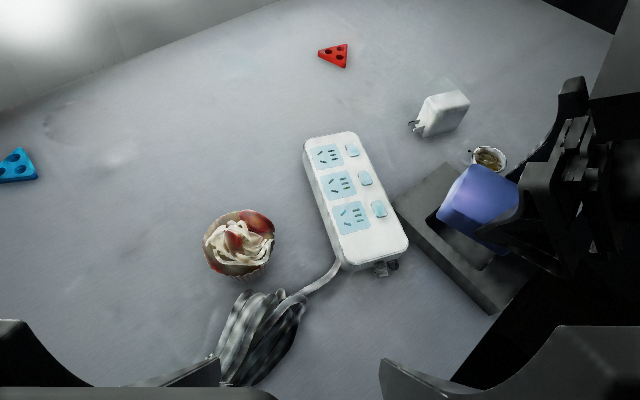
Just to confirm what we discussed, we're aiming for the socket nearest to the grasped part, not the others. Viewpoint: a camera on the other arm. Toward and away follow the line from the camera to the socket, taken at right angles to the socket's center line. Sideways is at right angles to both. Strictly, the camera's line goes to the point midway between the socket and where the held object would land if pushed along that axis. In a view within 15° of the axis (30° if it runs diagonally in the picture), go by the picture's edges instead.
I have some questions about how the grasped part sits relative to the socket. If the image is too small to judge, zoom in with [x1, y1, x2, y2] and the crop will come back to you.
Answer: [410, 150, 560, 300]
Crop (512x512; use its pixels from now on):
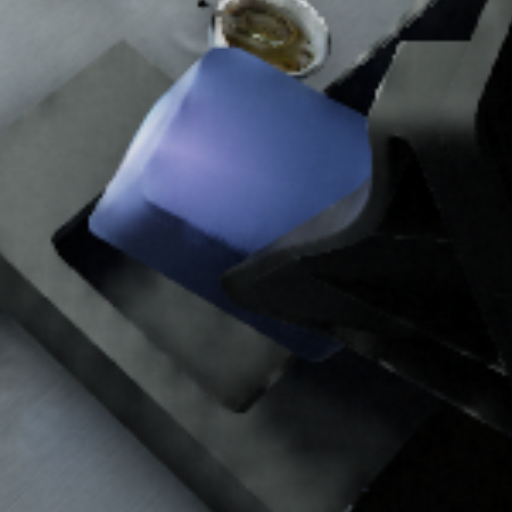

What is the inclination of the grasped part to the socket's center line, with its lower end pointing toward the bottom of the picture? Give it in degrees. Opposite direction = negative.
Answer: -4

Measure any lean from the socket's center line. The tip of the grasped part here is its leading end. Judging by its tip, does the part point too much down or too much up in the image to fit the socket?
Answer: up

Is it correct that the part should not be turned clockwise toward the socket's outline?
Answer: No

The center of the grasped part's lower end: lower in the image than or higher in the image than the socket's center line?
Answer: Higher

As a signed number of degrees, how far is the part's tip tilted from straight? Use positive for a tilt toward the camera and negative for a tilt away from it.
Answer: -5°

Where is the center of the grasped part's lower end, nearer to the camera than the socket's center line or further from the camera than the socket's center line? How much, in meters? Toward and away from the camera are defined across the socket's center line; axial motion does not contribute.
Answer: Further, 0.0052 m

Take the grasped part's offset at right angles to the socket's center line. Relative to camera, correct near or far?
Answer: Near
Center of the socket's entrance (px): [194, 272]
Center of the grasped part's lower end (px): [233, 224]
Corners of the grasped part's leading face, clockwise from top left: [158, 94], [383, 219], [317, 369], [81, 228]
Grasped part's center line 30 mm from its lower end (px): [285, 182]
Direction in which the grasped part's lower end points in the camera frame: [-0.03, 0.43, 0.90]
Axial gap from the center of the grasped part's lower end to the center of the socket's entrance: 0.0233 m
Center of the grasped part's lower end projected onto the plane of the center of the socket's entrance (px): [198, 258]
